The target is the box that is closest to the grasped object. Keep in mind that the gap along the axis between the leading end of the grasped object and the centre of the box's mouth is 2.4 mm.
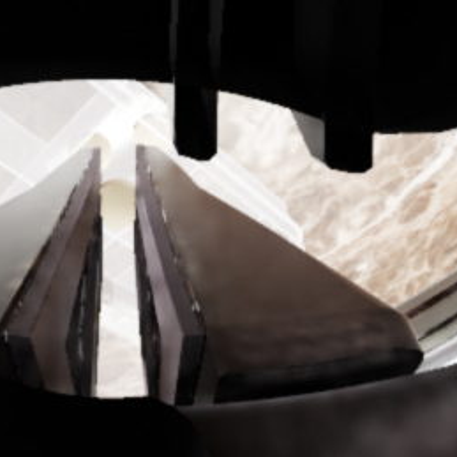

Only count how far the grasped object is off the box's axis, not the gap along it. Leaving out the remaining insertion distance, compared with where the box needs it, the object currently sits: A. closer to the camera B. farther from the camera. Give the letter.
B
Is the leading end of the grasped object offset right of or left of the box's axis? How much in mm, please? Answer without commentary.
Right, 0.2 mm
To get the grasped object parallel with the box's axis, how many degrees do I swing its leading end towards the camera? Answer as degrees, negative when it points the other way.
12.5
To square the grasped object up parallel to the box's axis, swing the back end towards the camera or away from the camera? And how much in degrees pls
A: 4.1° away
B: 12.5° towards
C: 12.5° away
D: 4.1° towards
C
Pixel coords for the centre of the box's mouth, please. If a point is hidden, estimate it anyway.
(117, 177)
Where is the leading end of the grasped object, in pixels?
(118, 198)
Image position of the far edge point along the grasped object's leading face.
(117, 220)
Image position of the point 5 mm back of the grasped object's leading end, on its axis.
(117, 208)
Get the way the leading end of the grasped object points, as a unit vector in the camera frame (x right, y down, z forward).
[-0.07, -0.33, 0.94]
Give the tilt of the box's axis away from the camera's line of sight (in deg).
36.5°
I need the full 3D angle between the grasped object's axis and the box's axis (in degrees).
12.5°
